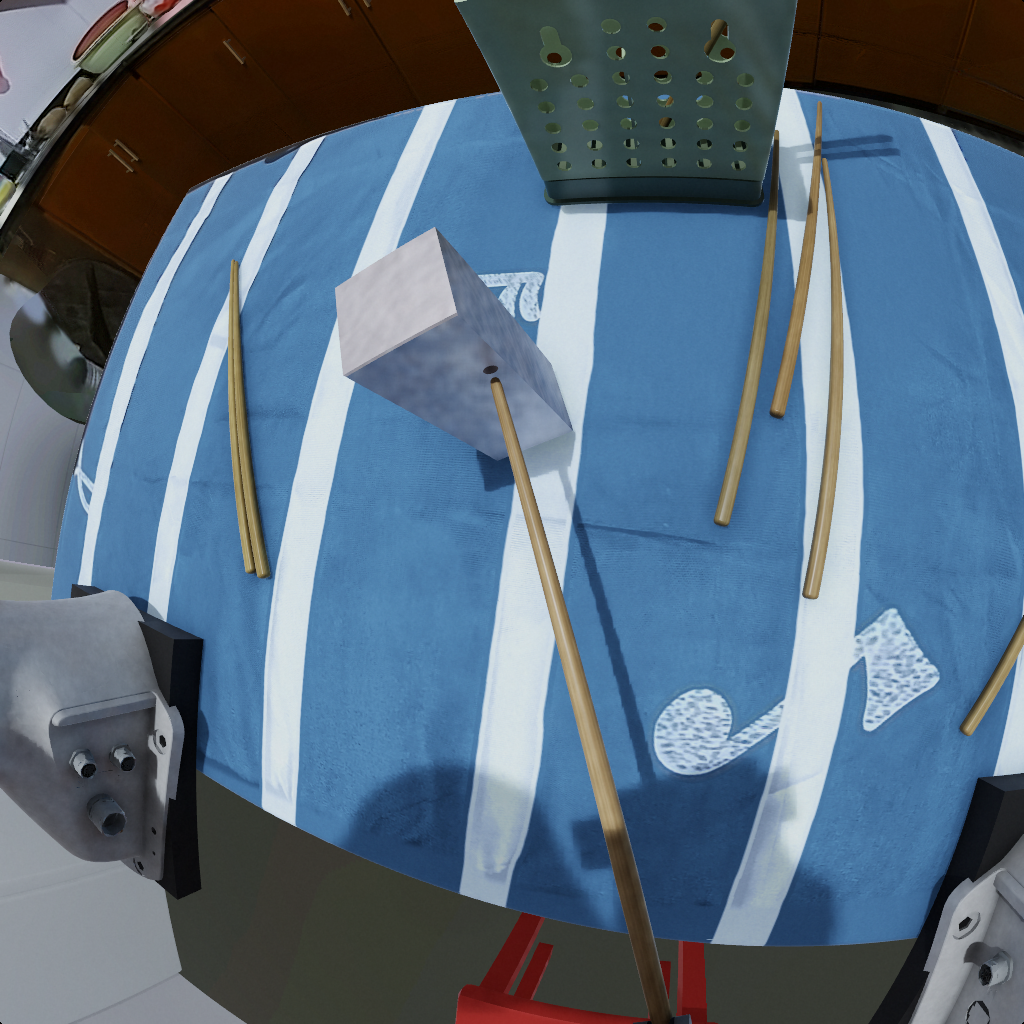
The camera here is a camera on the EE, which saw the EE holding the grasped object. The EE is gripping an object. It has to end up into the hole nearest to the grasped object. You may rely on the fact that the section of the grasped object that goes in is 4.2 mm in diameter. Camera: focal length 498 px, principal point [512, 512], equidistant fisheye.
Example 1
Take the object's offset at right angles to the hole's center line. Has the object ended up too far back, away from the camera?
Yes
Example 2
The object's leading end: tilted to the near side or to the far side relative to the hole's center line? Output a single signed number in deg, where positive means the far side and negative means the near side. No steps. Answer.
+1
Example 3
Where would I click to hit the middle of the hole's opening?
[490, 369]
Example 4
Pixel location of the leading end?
[494, 378]
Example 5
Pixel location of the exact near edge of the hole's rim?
[489, 365]
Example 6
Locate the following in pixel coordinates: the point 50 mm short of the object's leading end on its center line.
[533, 519]
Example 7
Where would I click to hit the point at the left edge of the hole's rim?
[483, 371]
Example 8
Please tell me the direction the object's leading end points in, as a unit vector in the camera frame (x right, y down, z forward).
[-0.24, -0.93, 0.27]
